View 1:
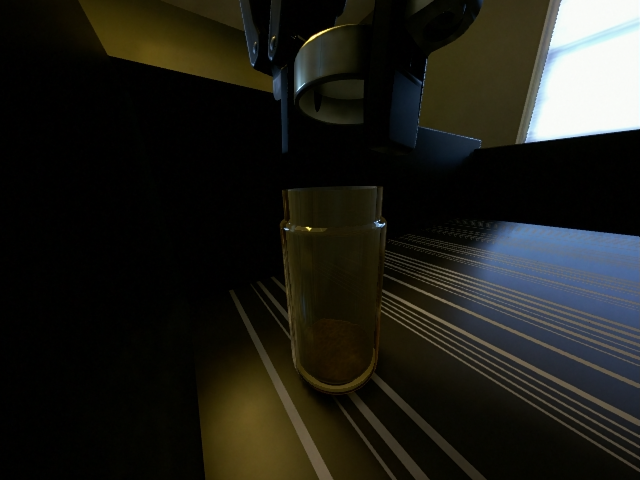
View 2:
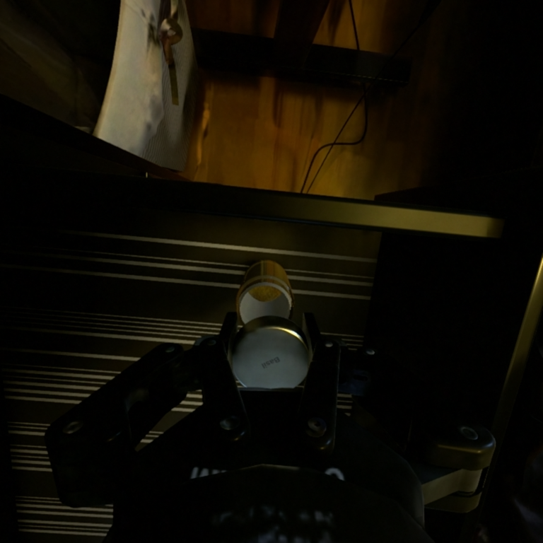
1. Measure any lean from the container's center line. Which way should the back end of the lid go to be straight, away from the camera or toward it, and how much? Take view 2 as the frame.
Toward the camera, 5.7 degrees.
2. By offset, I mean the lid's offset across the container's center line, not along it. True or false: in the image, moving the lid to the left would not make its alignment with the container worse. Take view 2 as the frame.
True
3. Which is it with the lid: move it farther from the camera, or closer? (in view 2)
Move it closer to the camera, 13.5 mm.
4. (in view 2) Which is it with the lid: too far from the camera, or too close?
Too far from the camera, 13.5 mm.
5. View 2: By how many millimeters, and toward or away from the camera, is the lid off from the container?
13.5 mm away from the camera.
